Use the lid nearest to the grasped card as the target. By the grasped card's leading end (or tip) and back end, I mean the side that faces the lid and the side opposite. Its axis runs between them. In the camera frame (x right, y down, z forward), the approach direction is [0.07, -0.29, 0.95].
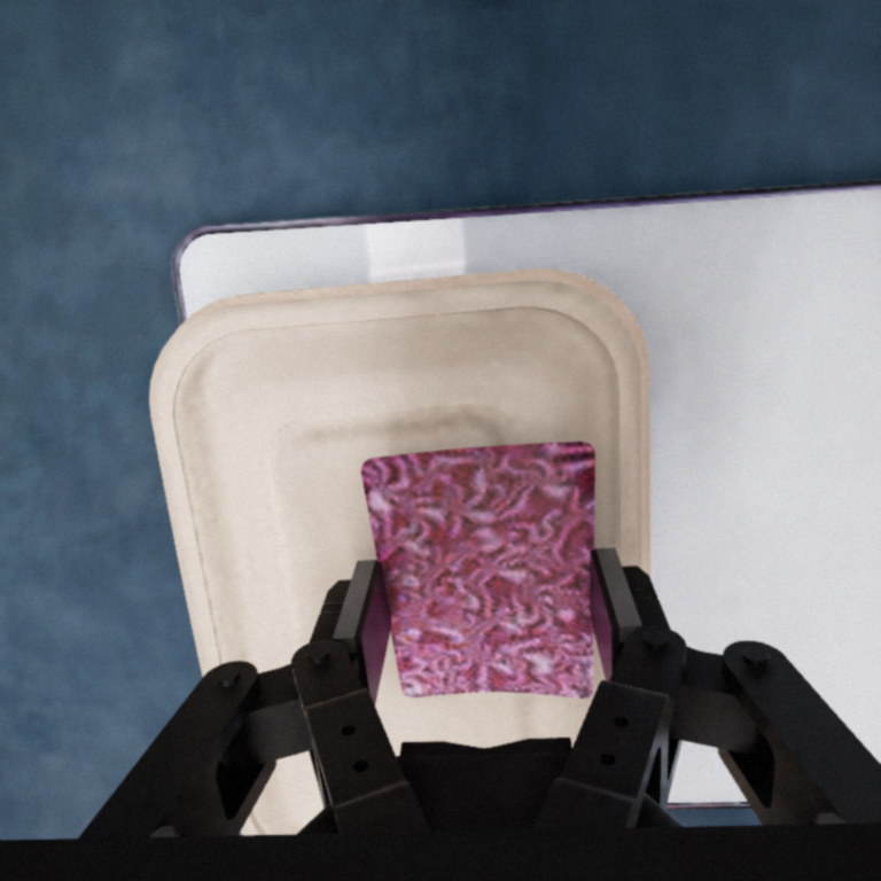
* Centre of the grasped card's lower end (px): (492, 582)
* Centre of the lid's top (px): (411, 624)
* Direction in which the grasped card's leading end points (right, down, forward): [0.03, -0.52, 0.85]
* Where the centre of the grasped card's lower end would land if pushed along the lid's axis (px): (492, 564)
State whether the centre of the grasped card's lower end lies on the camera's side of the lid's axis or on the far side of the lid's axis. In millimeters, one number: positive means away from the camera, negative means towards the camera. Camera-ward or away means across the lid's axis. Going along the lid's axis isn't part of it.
-22.6
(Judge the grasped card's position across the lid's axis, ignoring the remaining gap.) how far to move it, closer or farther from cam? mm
farther, 22.6 mm
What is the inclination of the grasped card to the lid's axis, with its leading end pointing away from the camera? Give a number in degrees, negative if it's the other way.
-14
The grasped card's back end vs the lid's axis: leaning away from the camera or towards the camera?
Away
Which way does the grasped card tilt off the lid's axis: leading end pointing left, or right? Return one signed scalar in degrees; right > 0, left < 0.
-3
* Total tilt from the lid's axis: 14 degrees
